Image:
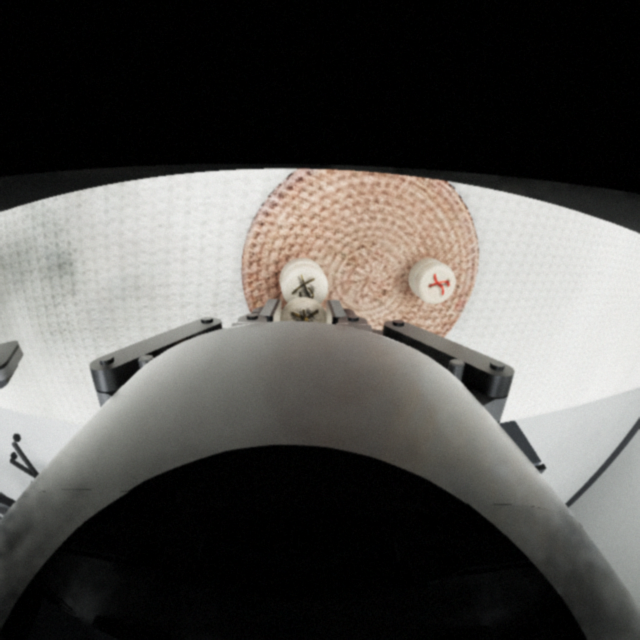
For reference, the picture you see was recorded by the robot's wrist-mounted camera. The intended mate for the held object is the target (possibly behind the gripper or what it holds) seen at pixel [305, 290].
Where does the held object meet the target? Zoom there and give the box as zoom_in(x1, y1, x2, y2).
zoom_in(260, 230, 400, 370)
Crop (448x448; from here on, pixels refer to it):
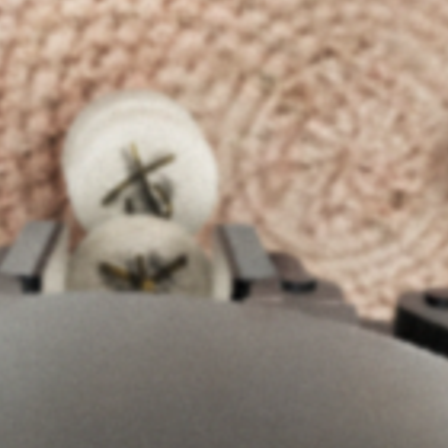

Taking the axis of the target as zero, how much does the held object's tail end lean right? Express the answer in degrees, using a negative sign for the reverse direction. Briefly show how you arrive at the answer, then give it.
Leading end at (139, 285)
10 mm back along its center line: (138, 302)
If it were straight, that would be at (142, 315)
The difference has a component of 2.2 px left
At about 6.01 px/mm, that's 2.2 / 6.01 = 0.4 mm
Its tail end leans asin(0.4 / 10) = 2° that way, so its leading end points right
So: -2

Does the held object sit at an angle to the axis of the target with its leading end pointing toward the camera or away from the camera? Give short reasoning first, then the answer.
Leading end at (139, 285)
10 mm back along its center line: (138, 302)
If it were straight, that would be at (142, 315)
The difference has a component of 12.3 px toward the camera
At about 5.12 px/mm, that's 12.3 / 5.12 = 2.4 mm
Its tail end leans asin(2.4 / 10) = 14° that way, so its leading end points away from the camera
So: Away

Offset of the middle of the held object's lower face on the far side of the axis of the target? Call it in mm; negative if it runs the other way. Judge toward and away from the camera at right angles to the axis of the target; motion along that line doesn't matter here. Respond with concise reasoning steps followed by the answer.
Leading end at (139, 285), target at (144, 192)
Gap along the axis ≈ 4.4 mm
Pushed straight on, it lands at (138, 273)
Its miss has a component of 79.4 px away from the camera
Scale that way ≈ 5.06 px/mm
Offset = 79.4 / 5.06 = 15.7 mm
So: 15.7

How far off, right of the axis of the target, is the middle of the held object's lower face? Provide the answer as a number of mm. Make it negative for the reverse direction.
-2.8

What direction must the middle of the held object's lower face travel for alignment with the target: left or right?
Right

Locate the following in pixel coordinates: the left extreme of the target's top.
(70, 201)

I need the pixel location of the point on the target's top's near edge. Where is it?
(136, 123)

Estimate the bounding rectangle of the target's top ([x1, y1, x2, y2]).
[71, 122, 217, 256]

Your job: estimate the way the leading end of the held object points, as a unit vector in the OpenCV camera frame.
[-0.04, -0.29, 0.96]

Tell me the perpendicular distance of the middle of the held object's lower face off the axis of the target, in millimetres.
15.9
